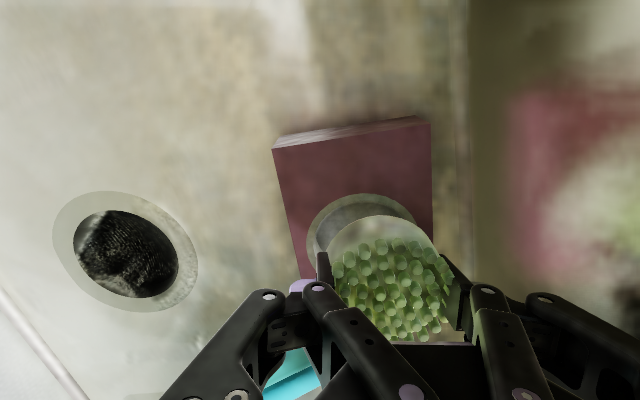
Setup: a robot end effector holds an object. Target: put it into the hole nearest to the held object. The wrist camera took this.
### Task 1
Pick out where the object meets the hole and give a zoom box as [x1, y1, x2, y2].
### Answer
[310, 140, 520, 350]
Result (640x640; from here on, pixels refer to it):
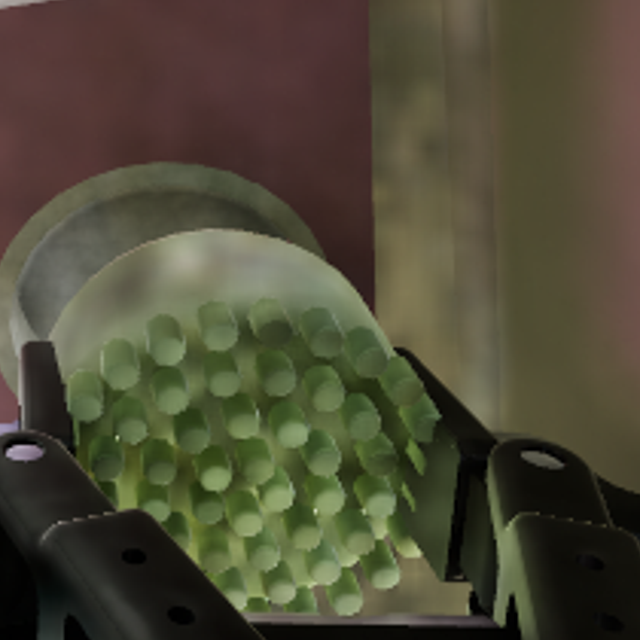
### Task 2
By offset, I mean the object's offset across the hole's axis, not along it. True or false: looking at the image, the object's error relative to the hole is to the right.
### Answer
True
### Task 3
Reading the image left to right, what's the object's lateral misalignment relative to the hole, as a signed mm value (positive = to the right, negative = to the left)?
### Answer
+6.6 mm
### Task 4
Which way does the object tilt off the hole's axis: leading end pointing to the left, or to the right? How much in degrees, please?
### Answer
1.0° left
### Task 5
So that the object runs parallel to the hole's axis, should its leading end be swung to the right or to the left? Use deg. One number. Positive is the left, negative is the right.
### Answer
-1.0
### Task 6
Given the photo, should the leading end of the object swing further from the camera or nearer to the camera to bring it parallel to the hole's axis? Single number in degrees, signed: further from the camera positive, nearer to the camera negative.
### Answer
+0.6
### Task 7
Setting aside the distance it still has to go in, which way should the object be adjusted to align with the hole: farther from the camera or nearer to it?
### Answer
Farther
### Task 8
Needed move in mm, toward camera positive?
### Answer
-3.1 mm
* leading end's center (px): (204,366)
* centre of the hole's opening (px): (160,321)
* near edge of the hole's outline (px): (129,188)
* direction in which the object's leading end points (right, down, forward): [0.00, -0.40, 0.92]
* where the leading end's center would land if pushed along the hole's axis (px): (188,303)
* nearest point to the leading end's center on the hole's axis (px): (172,387)
